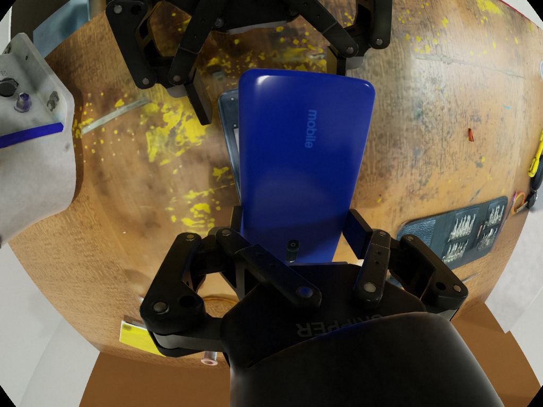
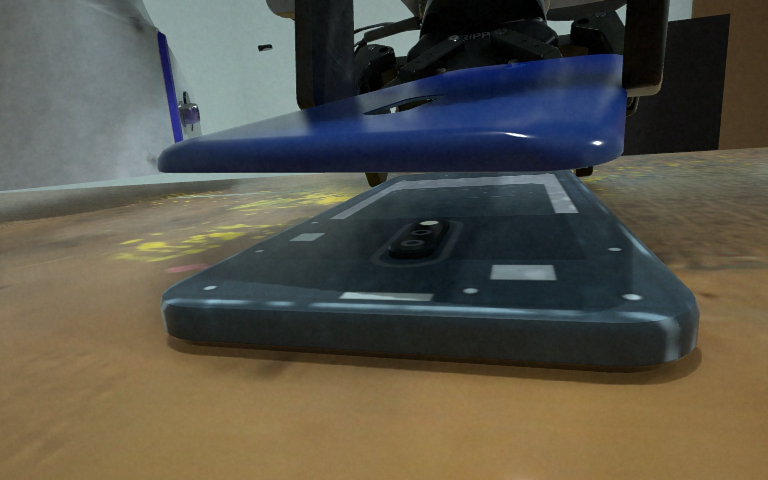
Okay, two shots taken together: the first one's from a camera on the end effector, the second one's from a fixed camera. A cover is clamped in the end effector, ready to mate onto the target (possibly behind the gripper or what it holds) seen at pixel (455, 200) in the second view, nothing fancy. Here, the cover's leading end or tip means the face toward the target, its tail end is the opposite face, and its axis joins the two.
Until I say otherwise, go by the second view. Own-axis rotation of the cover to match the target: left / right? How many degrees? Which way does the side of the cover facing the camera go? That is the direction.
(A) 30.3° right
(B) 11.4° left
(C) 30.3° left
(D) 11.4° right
D
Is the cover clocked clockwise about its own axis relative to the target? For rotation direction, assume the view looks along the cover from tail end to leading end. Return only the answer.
yes
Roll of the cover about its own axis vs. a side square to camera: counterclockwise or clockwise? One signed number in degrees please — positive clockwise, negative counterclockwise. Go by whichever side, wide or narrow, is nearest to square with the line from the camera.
16.2
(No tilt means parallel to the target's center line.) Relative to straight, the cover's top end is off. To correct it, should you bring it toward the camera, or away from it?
away
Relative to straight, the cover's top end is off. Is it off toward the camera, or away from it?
toward
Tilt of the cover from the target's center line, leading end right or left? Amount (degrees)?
0.9° right
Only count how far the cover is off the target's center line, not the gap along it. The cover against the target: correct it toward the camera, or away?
toward the camera
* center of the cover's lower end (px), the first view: (298, 199)
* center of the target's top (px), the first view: (286, 189)
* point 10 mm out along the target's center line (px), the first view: (287, 194)
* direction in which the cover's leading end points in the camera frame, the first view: [-0.04, -0.58, 0.81]
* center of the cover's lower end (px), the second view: (475, 97)
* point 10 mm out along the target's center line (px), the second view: (453, 167)
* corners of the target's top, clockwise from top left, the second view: (123, 303), (396, 174), (568, 165), (737, 325)
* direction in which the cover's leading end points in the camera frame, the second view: [0.12, 0.92, 0.37]
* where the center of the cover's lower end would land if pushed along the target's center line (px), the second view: (479, 197)
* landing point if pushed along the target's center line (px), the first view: (293, 183)
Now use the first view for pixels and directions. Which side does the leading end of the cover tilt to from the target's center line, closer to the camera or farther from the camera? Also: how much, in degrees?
8.4° closer
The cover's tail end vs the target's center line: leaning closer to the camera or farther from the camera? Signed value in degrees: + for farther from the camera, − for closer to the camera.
8.4
